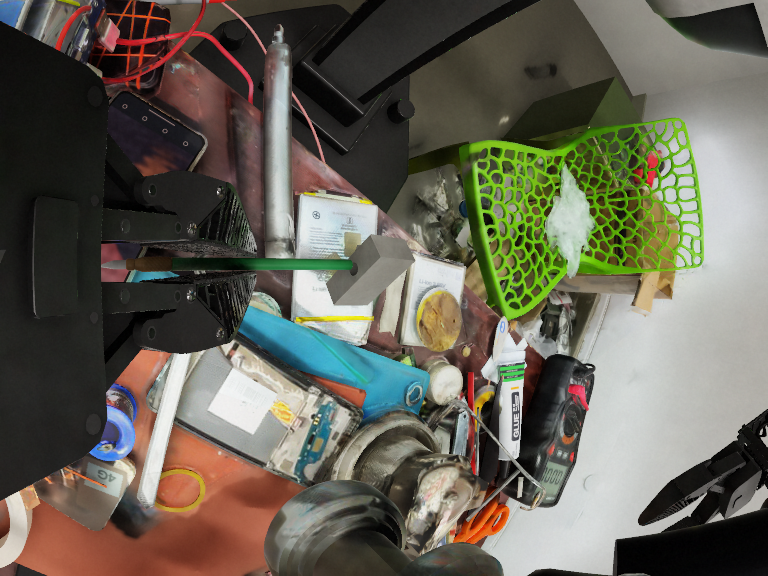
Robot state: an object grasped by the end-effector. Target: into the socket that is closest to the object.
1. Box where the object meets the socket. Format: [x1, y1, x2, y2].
[280, 210, 380, 310]
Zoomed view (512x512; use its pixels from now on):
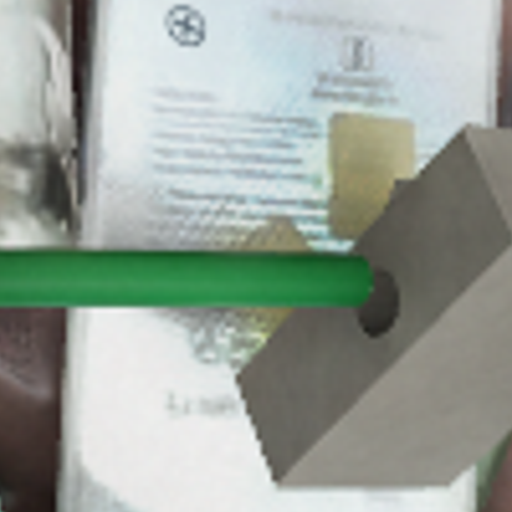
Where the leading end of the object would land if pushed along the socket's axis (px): [369, 280]
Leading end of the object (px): [358, 280]
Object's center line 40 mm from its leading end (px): [72, 278]
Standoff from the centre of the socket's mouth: 2 mm
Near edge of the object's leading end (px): [375, 281]
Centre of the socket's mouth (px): [376, 302]
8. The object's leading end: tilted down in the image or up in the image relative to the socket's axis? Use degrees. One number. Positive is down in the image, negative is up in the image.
-3
